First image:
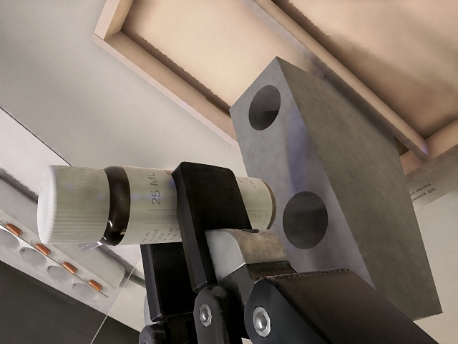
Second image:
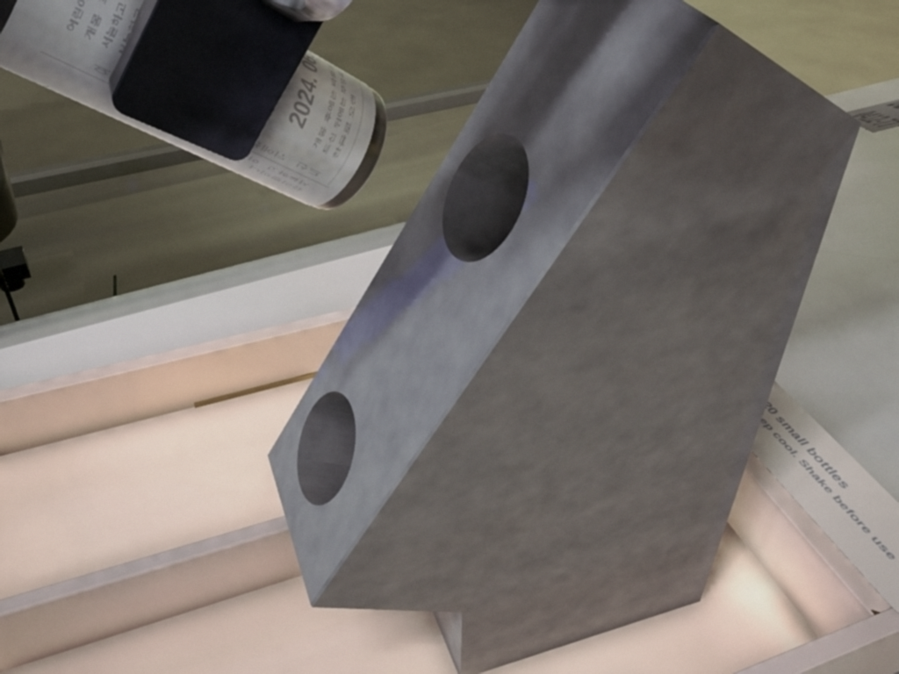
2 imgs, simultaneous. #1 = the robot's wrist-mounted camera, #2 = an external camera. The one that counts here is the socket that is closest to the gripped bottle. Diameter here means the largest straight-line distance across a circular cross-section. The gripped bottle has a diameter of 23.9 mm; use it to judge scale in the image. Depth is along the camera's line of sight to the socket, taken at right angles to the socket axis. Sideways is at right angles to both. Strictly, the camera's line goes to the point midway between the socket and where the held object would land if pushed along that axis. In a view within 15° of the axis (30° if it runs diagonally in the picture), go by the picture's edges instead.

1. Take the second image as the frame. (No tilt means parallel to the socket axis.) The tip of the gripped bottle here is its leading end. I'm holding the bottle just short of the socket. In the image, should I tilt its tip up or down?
Up

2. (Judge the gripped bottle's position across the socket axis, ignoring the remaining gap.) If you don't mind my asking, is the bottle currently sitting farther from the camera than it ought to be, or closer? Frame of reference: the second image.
farther

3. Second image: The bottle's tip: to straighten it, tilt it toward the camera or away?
Toward, by 3°.

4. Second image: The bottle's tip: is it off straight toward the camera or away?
Away, by 3°.

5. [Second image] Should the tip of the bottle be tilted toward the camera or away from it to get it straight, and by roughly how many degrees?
Toward the camera, 3°

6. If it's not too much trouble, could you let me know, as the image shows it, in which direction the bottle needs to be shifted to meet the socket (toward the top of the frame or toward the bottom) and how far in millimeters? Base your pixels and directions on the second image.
Toward the top of the frame, 1.3 mm

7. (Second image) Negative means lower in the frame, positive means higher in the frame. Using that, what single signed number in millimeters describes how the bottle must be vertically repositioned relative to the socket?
+1.3 mm

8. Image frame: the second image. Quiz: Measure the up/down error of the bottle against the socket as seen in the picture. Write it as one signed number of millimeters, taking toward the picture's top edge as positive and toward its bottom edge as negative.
-1.3 mm
